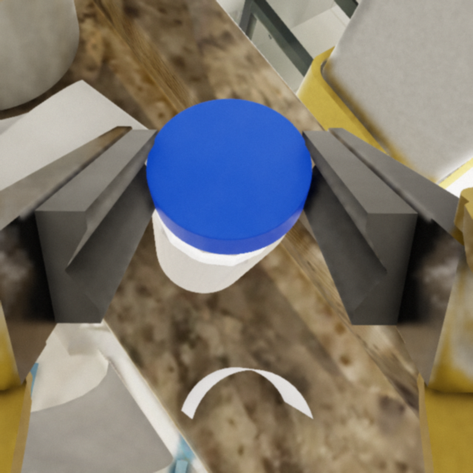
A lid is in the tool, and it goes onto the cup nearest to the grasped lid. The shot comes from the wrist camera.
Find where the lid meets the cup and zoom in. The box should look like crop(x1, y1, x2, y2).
crop(80, 90, 370, 380)
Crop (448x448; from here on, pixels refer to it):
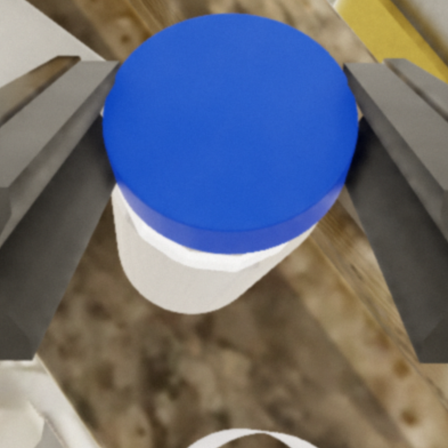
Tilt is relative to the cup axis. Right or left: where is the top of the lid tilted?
left
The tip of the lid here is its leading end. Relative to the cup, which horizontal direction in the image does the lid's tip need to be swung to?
Left
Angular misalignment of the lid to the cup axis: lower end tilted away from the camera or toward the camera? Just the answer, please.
toward
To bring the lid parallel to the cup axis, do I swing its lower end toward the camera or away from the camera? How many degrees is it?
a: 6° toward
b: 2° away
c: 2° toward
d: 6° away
b
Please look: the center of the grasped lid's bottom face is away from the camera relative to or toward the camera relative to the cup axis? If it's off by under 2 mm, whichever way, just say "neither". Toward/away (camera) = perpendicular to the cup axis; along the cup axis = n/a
away
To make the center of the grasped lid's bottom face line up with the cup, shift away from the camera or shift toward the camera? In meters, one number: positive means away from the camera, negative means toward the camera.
-0.0028
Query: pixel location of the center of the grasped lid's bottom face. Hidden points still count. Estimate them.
(230, 142)
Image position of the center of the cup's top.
(220, 166)
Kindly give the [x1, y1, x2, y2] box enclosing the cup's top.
[120, 78, 315, 262]
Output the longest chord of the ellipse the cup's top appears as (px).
198
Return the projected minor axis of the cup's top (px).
180
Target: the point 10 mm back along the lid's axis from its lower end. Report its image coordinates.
(230, 113)
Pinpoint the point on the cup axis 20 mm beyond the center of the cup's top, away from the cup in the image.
(238, 120)
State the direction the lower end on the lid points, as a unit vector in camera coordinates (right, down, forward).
[-0.01, 0.40, 0.92]
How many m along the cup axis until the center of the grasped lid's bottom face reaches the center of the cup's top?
0.0058 m
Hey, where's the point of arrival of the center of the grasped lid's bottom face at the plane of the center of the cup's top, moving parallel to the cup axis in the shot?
(226, 155)
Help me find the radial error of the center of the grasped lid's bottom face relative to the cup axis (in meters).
0.0028
